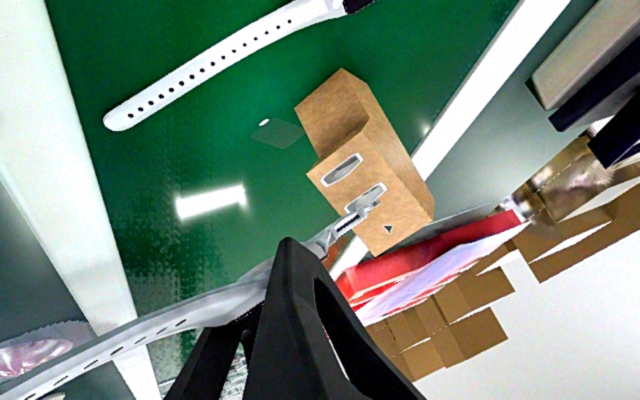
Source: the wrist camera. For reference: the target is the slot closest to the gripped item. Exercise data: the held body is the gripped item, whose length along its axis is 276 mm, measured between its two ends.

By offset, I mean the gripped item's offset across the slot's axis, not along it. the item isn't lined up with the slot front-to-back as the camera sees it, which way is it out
back, away from the camera
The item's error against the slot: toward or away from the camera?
Away
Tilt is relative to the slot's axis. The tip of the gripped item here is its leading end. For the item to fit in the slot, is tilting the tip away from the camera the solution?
No
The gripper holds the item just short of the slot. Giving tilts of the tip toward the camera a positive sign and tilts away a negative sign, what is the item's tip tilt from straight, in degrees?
-12°
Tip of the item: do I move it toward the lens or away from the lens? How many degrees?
Toward the lens, 12°
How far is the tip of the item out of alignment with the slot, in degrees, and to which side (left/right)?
10 degrees, right
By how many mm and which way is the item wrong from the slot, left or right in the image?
2.3 mm right
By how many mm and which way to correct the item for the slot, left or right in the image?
2.3 mm left
